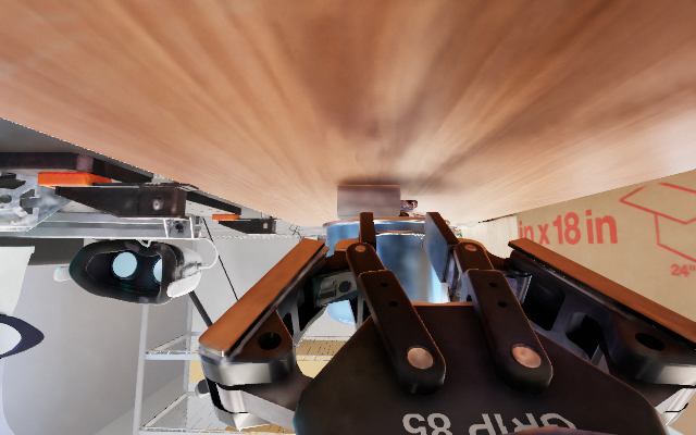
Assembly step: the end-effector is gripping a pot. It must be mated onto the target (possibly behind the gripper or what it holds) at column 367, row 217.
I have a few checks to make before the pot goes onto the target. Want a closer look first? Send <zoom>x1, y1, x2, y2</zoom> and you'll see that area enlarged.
<zoom>250, 120, 470, 340</zoom>
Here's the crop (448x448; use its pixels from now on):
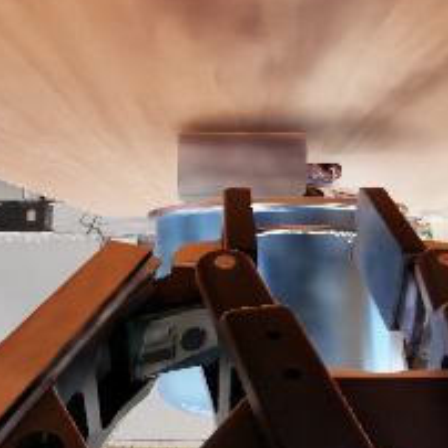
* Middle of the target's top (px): (238, 199)
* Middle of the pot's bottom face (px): (274, 211)
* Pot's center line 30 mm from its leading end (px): (276, 290)
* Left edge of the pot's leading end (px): (146, 214)
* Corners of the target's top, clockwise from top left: (176, 194), (306, 195), (293, 203), (177, 202)
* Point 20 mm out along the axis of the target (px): (238, 250)
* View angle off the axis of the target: 84°
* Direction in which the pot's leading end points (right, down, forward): [-0.01, -0.99, 0.12]
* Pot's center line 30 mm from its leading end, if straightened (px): (275, 290)
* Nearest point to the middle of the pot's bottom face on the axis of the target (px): (238, 212)
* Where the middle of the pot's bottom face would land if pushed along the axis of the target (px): (273, 198)

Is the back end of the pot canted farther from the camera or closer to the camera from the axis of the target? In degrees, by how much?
0°
